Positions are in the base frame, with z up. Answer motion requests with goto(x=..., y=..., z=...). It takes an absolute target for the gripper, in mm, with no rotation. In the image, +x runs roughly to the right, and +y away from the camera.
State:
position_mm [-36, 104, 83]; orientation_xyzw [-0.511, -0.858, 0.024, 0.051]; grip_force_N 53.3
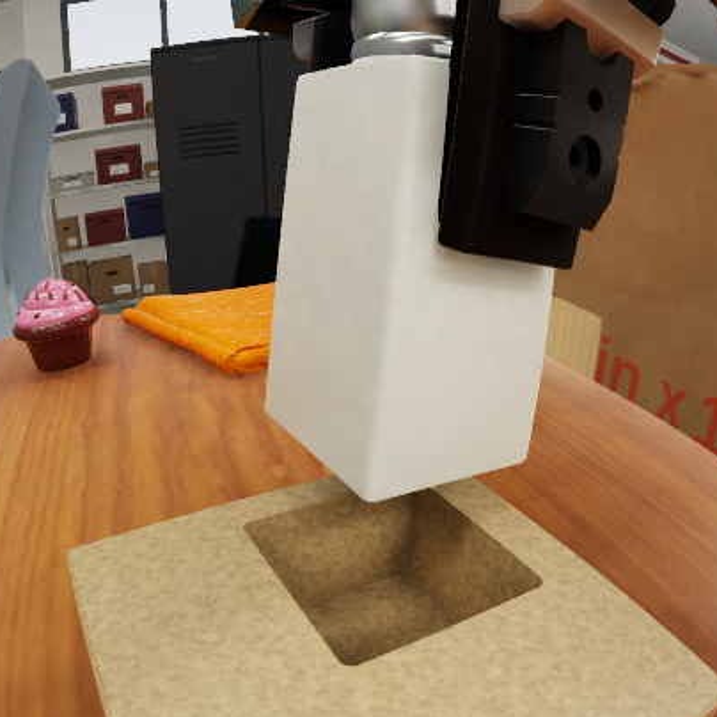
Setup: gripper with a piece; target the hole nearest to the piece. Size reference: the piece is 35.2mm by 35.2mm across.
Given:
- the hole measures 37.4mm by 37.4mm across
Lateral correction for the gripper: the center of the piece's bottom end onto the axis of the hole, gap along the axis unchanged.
goto(x=-38, y=85, z=83)
